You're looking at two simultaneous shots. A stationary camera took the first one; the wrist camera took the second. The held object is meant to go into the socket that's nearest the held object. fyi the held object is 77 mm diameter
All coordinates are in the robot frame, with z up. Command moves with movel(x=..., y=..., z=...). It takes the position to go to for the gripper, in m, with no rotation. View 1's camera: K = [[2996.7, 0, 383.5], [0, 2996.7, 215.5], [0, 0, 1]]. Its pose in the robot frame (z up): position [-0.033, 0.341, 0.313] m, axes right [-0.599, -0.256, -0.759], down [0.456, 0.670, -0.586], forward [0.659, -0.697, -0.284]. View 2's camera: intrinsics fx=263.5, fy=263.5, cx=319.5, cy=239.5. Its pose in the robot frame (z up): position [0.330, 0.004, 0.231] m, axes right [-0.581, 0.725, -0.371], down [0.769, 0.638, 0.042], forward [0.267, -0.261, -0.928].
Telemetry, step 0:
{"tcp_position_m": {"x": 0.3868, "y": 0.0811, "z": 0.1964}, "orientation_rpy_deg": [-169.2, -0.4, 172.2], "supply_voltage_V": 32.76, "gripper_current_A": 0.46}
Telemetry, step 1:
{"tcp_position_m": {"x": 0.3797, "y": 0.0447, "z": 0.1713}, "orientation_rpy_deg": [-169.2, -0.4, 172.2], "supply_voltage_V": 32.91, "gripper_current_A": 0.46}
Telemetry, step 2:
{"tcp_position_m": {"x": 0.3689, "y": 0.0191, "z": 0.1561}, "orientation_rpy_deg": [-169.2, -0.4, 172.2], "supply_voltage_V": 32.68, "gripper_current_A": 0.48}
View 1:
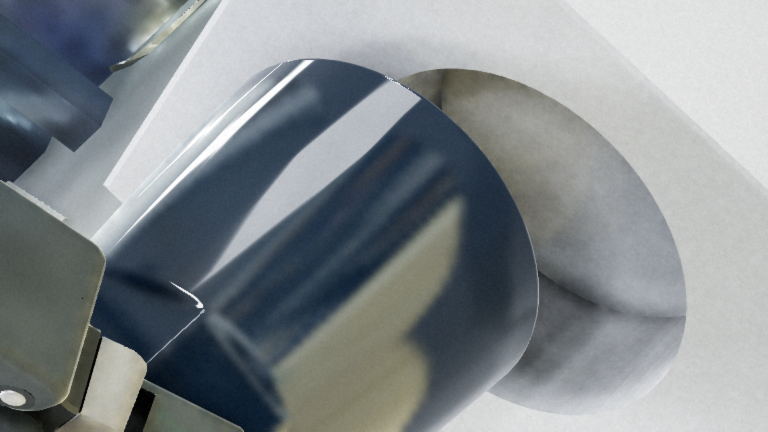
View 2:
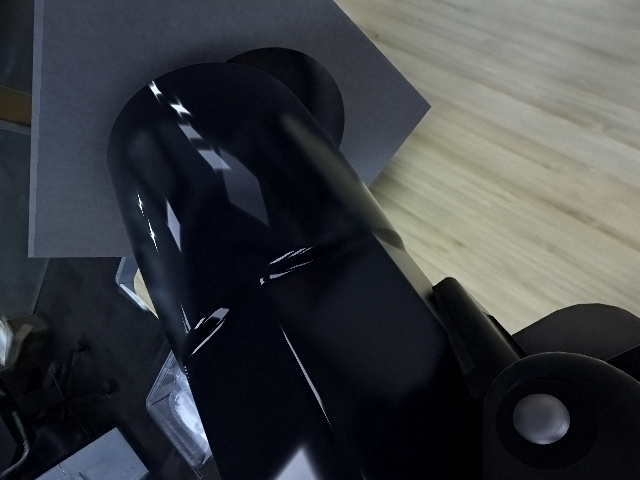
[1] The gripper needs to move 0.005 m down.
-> movel(x=0.3689, y=0.0191, z=0.1511)

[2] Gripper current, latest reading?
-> 0.48 A

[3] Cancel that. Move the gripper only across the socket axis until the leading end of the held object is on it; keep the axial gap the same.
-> movel(x=0.3548, y=0.0268, z=0.1382)
